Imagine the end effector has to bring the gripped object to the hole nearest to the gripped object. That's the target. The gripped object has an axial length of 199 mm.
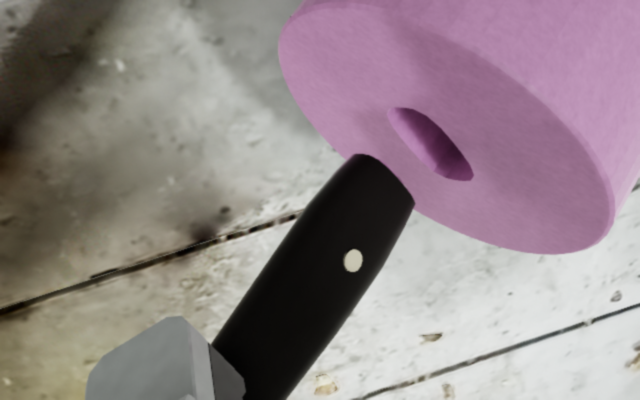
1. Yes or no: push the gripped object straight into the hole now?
No. Swing the gripped object's back end 3° right and 5° farther from the camera, pivoting on its leading end. Shift the gripped object 3.0 mm right and 1.7 mm closer to the camera. Then push it straight in.

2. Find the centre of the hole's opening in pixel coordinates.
[430, 145]

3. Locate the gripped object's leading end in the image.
[390, 176]

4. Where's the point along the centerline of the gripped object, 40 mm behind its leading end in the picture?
[261, 347]

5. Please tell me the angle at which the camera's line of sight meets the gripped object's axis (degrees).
64°

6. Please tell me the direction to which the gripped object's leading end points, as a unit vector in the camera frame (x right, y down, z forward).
[0.58, -0.73, 0.36]

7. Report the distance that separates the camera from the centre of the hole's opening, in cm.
14.3 cm

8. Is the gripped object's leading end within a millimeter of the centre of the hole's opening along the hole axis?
no

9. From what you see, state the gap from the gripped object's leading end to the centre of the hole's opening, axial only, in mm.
9.1 mm

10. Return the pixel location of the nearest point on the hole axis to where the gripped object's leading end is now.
[405, 182]

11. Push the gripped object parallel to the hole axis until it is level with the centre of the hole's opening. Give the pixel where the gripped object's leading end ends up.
[415, 140]
